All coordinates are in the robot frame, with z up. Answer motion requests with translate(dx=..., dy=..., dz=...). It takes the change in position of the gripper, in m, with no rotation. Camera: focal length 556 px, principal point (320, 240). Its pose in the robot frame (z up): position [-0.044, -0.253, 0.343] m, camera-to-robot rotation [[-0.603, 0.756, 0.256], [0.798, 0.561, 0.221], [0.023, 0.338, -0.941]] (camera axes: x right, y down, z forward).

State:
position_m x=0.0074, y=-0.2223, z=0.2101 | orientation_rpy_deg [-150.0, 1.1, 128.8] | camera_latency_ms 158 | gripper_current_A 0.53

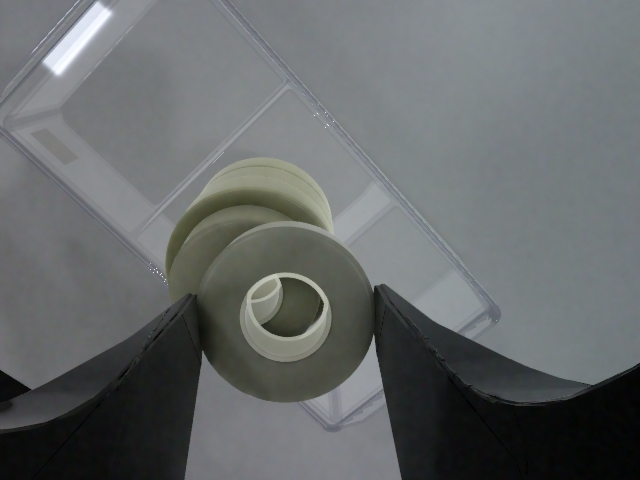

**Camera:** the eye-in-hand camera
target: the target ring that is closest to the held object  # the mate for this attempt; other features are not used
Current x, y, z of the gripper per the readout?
x=0.0074, y=-0.2223, z=0.2101
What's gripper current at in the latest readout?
0.53 A
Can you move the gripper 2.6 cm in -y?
translate(dx=0.0000, dy=-0.0260, dz=0.0000)
